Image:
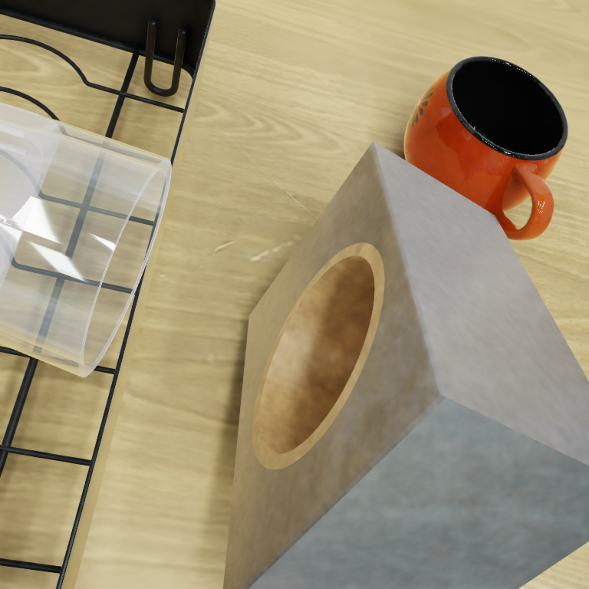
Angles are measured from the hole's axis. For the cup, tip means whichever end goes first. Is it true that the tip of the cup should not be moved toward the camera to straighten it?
No

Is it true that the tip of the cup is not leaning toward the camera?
Yes

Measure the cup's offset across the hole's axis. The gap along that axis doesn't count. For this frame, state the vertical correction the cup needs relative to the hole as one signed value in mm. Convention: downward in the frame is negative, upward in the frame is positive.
+0.9 mm

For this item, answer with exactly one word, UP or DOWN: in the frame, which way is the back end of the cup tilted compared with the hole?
DOWN

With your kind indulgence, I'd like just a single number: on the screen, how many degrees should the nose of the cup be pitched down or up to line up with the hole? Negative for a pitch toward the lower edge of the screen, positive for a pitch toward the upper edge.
-5°

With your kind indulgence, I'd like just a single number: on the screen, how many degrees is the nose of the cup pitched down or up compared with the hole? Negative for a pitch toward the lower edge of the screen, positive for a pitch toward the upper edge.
+5°
